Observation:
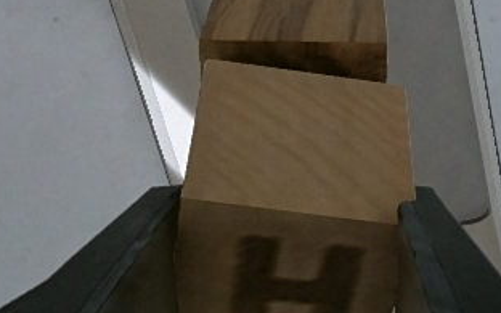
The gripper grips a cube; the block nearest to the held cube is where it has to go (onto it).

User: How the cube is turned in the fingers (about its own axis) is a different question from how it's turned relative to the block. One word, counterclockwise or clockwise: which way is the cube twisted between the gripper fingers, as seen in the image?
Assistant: clockwise

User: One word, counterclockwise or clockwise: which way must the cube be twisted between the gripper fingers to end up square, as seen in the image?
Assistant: counterclockwise

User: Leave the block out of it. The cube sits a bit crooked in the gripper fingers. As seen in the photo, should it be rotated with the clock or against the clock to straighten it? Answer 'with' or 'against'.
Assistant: against

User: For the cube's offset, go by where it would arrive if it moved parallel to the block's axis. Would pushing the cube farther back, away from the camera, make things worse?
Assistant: Yes

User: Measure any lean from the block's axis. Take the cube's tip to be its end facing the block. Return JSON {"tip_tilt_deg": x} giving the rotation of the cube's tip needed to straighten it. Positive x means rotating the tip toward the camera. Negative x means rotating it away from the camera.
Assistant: {"tip_tilt_deg": -10}

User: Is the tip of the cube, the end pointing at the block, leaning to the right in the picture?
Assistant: No

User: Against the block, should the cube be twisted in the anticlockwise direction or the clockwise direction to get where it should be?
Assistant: anticlockwise

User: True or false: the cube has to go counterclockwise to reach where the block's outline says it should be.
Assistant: True.
